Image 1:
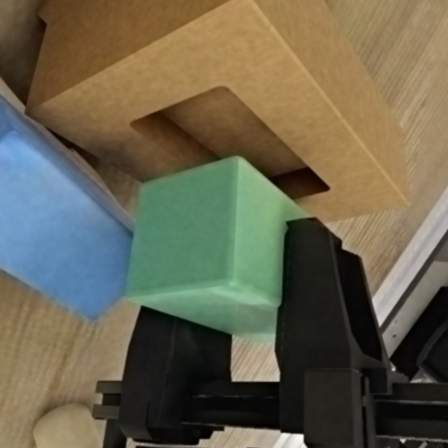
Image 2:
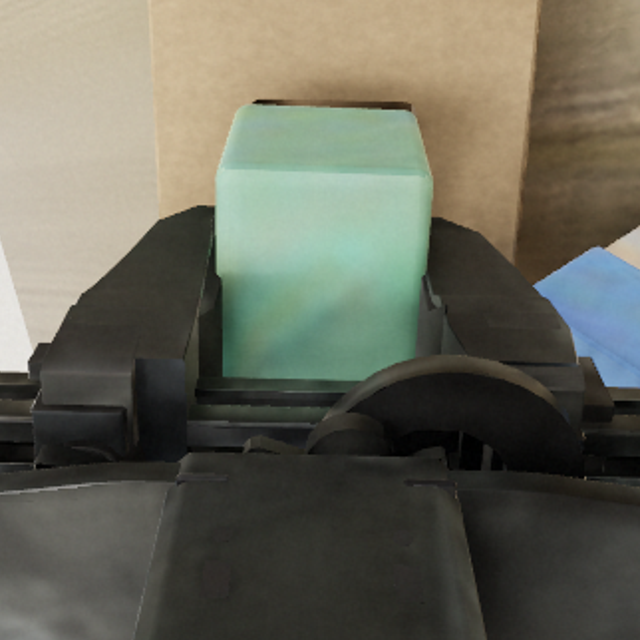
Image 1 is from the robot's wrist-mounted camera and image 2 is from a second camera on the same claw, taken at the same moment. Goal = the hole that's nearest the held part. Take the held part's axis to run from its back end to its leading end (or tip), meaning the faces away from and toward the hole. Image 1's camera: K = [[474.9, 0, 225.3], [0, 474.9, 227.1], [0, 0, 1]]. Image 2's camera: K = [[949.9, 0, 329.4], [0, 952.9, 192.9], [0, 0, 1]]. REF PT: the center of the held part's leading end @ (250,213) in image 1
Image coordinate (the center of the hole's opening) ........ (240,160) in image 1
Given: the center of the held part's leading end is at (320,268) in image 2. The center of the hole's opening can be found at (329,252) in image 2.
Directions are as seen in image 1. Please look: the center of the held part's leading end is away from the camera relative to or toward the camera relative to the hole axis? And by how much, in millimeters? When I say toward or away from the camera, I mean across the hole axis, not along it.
away, 2.6 mm
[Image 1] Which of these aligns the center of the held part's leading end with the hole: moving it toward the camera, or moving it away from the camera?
toward
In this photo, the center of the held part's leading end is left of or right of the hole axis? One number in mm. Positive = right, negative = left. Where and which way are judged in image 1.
3.6
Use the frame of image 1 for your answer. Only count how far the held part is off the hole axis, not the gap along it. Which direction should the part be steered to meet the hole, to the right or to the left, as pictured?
It should be steered to the left.
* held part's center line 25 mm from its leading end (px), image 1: (247,302)
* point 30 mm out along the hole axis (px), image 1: (235,260)
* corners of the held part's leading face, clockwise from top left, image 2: (235,101), (418,108), (395,414), (235,409)
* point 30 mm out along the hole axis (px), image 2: (328,332)
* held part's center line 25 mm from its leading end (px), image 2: (318,344)
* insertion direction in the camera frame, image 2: [0.01, -0.37, 0.93]
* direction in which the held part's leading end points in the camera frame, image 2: [0.01, -0.37, 0.93]
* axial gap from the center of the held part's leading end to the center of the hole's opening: 15.4 mm
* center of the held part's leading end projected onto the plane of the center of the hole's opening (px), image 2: (322,232)
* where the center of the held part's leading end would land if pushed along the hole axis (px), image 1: (252,165)
